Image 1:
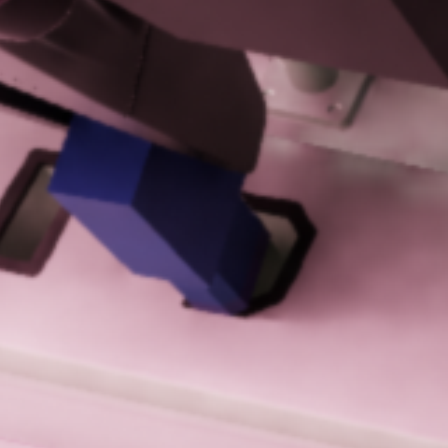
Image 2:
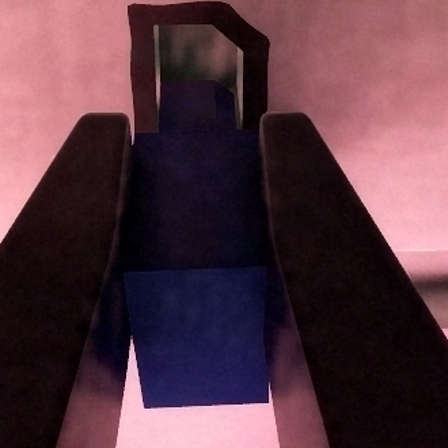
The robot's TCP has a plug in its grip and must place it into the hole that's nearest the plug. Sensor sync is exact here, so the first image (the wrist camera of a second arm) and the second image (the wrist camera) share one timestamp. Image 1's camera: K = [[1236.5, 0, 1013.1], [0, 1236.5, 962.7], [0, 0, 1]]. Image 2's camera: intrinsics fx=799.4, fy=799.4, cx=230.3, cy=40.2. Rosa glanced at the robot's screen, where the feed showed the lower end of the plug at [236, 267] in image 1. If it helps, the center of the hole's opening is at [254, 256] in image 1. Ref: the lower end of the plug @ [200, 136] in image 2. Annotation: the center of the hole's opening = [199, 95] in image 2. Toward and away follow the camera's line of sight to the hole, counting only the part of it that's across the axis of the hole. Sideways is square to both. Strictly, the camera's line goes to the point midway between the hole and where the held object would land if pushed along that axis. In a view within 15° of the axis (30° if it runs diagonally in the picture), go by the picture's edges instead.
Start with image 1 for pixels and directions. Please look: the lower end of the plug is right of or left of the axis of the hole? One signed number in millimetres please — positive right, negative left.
-3.4
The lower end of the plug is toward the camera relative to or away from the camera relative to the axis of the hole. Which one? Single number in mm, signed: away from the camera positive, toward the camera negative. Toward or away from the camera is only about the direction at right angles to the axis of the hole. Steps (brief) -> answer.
Image 1: leading end at [236, 267], hole at [254, 256]
Image 2: leading end at [200, 136], hole at [199, 95]
Let g be the gap along the axis, d the offset away from image 1's camera, and s the offset to the right in image 1
s ≈ -3.4 mm
In image 1 it looks -0.1 mm out along the axis: 0.78 g + 0.63 d + 0.01 s = -0.1
In image 2 it looks 4.8 mm out along the axis: 0.55 g - 0.55 d - 0.63 s = 4.8
Solving: g = 2.1 mm, d = -2.7 mm
=> -2.7
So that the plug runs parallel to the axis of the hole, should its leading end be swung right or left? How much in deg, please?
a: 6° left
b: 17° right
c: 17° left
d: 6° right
a
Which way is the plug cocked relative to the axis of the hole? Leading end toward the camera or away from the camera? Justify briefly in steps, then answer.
If it were straight, the plug would be seen about 51° from end-on
It's seen about 47° from end-on
Its rear end leans 51 - 47 = 4° toward the camera, so its leading end points away from the camera
=> away
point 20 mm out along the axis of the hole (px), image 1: [176, 143]
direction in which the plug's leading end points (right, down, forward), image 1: [0.02, 0.15, 0.99]
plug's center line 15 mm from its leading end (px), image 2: [200, 240]
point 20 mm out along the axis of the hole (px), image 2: [203, 212]
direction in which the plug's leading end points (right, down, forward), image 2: [-0.04, -0.60, 0.80]
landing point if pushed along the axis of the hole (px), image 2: [199, 126]
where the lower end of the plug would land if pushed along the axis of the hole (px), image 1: [243, 277]
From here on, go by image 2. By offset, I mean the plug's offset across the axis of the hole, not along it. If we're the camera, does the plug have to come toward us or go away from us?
toward us
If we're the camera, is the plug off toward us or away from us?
away from us
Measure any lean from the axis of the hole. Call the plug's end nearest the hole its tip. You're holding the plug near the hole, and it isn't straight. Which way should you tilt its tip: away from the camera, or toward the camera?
away
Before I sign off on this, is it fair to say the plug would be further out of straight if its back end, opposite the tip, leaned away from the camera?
Yes
